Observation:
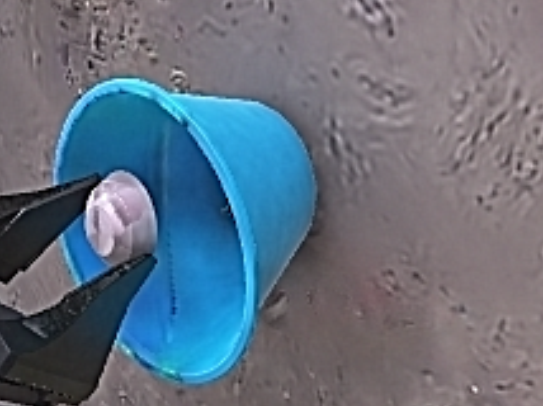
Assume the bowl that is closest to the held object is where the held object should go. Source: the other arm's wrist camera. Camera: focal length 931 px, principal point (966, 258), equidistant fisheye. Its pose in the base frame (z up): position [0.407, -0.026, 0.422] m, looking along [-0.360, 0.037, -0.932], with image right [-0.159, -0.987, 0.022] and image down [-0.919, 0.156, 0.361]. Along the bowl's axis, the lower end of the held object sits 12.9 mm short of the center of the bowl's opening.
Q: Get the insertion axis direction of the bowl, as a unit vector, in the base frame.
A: [0.00, 0.00, -1.00]

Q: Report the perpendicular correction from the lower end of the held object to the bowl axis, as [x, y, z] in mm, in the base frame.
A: [-12.5, -9.9, 0.0]

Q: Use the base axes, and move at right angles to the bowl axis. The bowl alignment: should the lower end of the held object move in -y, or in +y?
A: -y

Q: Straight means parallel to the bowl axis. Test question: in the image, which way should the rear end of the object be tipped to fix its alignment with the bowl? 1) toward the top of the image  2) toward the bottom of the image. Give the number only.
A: 2

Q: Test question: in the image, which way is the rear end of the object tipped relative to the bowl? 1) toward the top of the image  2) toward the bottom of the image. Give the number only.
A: 1

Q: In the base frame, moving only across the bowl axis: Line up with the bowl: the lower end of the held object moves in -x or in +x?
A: -x

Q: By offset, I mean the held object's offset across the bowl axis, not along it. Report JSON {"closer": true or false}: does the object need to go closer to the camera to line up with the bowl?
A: {"closer": true}

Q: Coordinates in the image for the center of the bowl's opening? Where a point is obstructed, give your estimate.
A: (161, 230)

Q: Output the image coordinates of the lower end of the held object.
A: (128, 219)

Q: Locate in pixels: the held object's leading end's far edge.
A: (104, 232)

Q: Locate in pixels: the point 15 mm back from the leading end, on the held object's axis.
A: (108, 226)

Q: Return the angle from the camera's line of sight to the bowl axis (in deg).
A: 51°

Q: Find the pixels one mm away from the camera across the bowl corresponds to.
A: 1.1

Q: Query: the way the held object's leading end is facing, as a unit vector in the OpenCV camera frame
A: [-0.01, -0.29, 0.96]

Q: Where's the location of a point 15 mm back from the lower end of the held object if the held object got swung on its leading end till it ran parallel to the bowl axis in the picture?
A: (109, 229)
